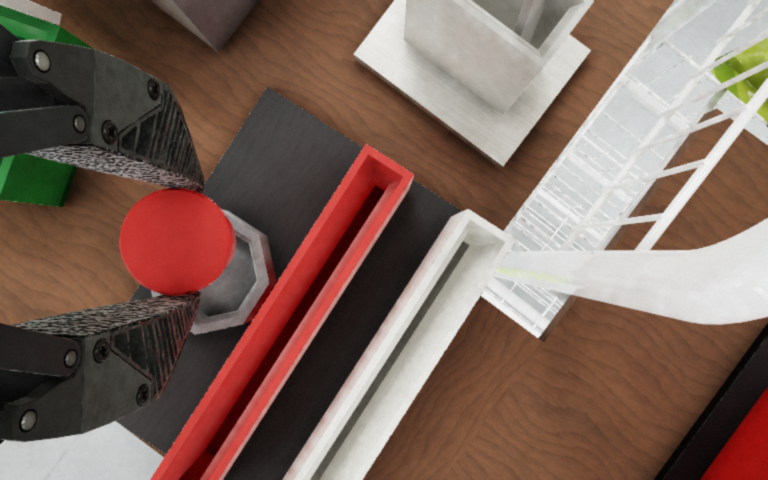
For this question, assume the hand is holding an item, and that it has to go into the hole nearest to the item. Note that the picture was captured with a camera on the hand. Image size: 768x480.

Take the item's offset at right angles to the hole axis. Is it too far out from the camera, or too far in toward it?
Too far in toward the camera, 1.0 mm.
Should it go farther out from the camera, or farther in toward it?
Farther out from the camera, 1.0 mm.
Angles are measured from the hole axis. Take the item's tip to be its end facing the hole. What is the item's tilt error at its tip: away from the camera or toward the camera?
The tip is off by 7° away from the camera.
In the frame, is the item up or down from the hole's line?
It's up from the line in the frame.
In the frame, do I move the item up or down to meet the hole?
down
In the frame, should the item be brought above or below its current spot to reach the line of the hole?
Below
